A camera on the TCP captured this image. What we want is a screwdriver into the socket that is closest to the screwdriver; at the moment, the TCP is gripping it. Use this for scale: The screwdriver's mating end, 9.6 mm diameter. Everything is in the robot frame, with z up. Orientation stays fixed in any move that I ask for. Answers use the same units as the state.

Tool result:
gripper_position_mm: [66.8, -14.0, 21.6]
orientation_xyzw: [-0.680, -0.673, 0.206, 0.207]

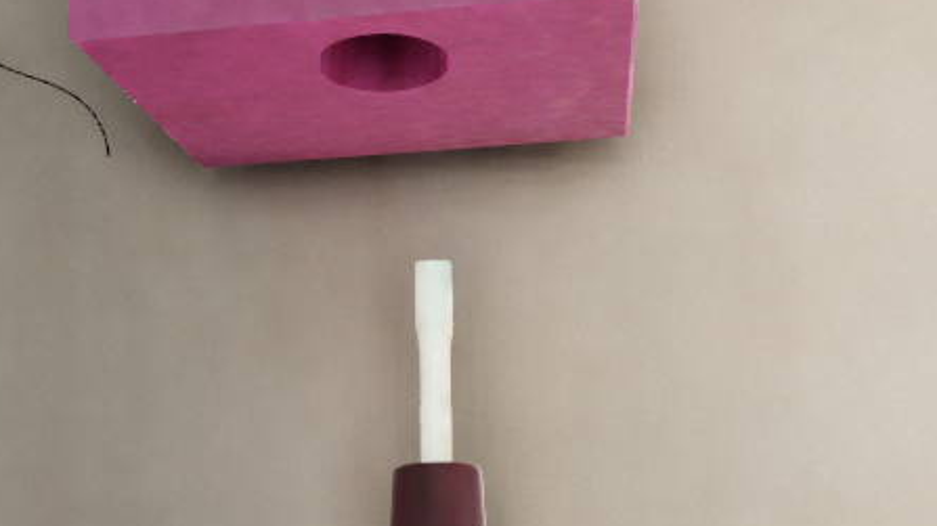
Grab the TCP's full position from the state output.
[66.8, -14.0, 21.6]
